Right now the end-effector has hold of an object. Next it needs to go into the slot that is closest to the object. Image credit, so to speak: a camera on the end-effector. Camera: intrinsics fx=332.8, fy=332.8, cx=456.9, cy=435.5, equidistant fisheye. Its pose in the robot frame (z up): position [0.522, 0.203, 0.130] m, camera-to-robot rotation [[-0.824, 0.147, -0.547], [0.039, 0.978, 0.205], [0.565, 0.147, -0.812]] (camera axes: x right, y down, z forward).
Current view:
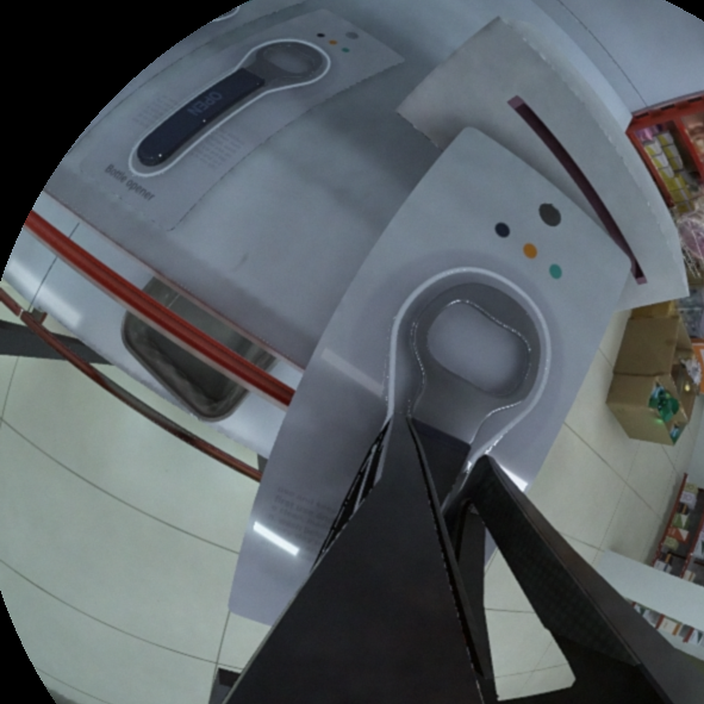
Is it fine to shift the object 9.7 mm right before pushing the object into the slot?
Not yet. Swing the object's rear end 9.3° right and 20.3° to the near side, pivoting on its leading end. Roll it 11.4° clockwise, as seen from its rear end. Then make that move, and slide it straight in.
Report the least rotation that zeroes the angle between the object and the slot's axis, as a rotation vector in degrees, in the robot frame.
[18, -11, -8]
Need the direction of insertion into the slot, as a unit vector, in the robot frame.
[-0.59, -0.79, -0.20]
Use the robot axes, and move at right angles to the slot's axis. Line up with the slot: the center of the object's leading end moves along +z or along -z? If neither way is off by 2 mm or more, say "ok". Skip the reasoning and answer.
+z
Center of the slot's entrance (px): (592, 196)
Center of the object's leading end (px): (561, 192)
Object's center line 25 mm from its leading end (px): (532, 246)
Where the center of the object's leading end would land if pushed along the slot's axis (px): (563, 187)
